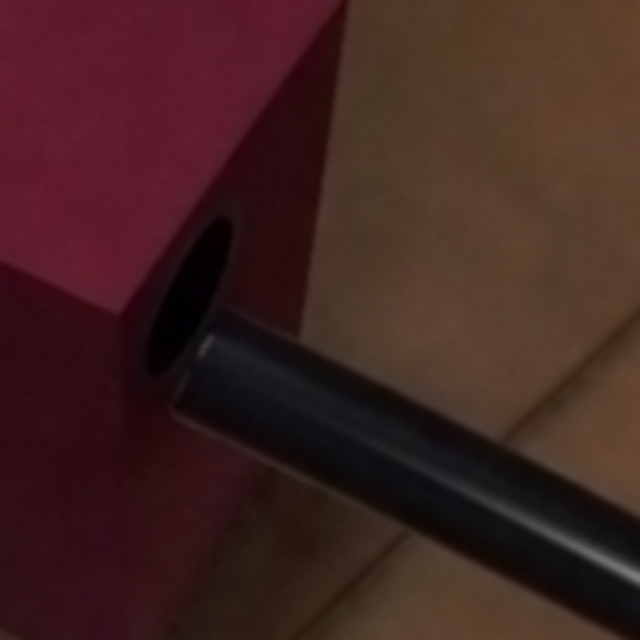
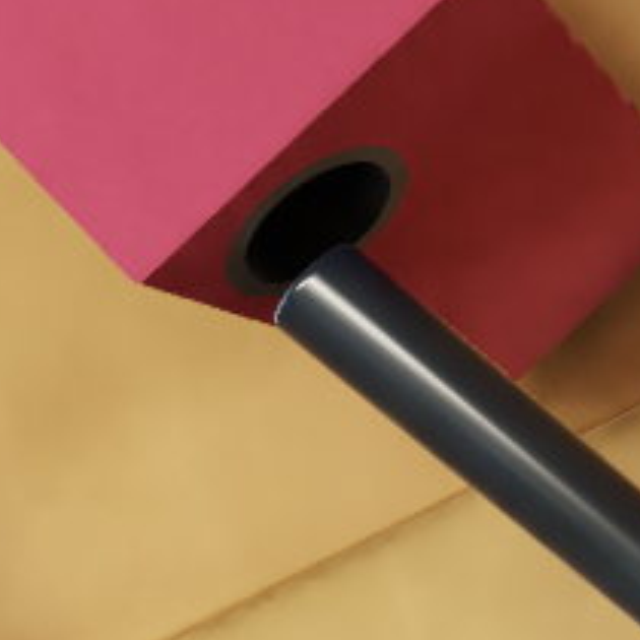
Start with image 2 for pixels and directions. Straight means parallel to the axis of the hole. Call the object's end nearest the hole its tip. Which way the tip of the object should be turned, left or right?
It should be turned to the right.
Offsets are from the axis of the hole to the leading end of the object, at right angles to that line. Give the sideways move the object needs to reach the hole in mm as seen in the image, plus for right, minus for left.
+4.0 mm
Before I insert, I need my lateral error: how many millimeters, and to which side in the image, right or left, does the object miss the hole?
4.0 mm, left
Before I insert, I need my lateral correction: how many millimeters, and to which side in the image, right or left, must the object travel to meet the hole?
4.0 mm, right
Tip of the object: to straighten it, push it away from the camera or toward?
Away
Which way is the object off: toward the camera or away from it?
Away from the camera, 2.2 mm.
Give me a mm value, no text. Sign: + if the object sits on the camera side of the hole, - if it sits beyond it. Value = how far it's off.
-2.2
